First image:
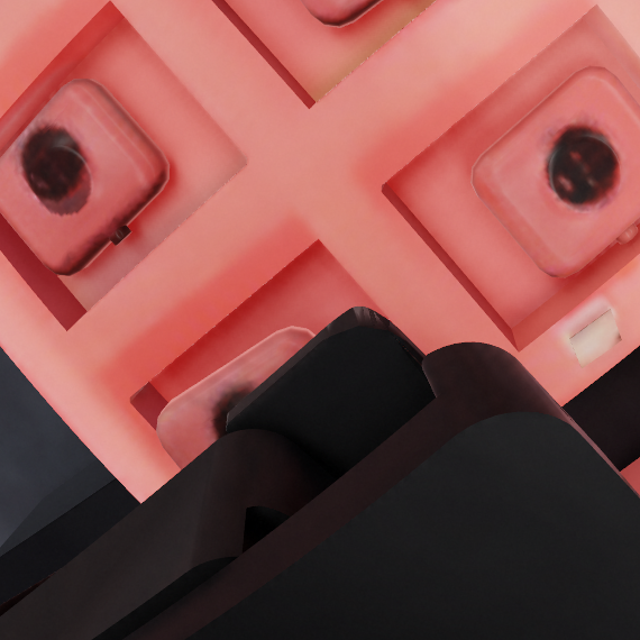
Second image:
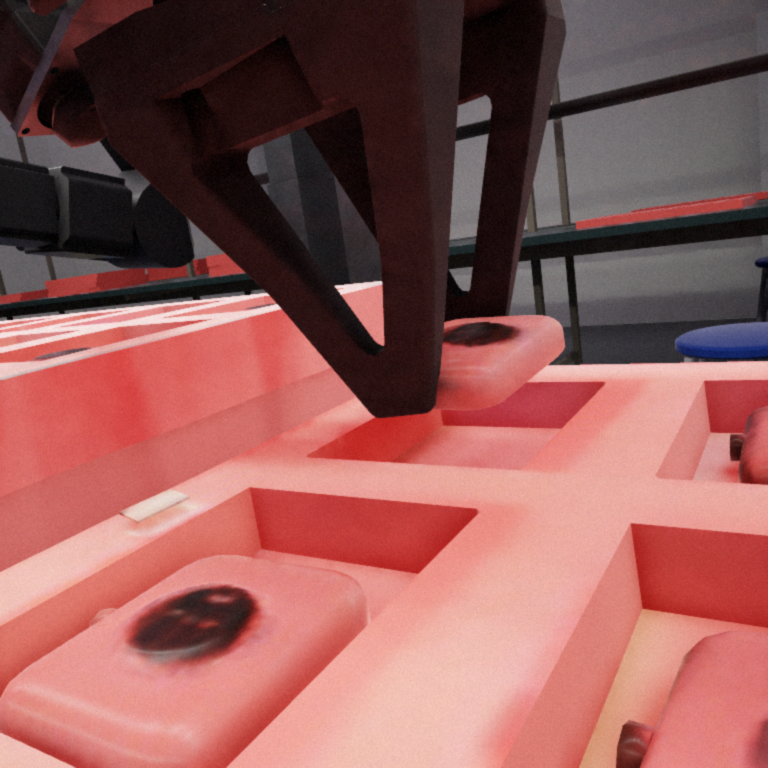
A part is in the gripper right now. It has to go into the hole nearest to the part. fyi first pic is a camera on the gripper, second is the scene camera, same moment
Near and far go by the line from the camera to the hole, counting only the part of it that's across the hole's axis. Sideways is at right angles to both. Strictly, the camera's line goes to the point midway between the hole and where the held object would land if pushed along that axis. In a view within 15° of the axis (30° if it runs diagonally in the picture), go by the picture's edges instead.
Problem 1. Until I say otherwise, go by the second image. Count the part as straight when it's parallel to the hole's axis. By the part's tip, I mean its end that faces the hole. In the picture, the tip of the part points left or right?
right
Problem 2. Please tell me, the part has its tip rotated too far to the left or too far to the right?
Too far to the right.
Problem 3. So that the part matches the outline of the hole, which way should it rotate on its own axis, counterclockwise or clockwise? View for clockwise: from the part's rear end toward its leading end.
counterclockwise
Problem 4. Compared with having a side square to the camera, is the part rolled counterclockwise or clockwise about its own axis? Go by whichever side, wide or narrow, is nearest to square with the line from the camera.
clockwise
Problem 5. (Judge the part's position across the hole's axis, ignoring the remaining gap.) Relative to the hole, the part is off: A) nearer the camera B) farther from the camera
B
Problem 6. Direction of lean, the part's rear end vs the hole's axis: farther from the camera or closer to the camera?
closer
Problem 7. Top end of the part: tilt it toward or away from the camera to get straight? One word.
away
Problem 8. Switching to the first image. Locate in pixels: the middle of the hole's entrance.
(286, 402)
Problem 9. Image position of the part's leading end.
(270, 426)
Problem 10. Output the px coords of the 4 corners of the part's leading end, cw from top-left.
(150, 412), (302, 312), (394, 436), (243, 526)
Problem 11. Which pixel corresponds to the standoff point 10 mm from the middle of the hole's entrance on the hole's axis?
(279, 421)
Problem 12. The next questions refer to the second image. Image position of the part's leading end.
(468, 376)
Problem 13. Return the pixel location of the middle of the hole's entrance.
(467, 416)
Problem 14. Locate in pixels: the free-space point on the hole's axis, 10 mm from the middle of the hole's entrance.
(462, 374)
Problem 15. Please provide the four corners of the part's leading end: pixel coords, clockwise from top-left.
(356, 407), (450, 349), (574, 346), (492, 414)
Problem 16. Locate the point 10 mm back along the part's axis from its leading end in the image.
(460, 334)
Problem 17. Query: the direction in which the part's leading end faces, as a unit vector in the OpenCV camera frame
[0.21, 0.94, 0.29]
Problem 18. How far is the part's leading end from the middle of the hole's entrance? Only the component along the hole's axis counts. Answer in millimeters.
9 mm
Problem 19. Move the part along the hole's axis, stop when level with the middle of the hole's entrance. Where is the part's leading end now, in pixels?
(472, 412)
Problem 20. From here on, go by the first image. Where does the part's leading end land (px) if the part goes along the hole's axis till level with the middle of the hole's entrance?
(277, 410)
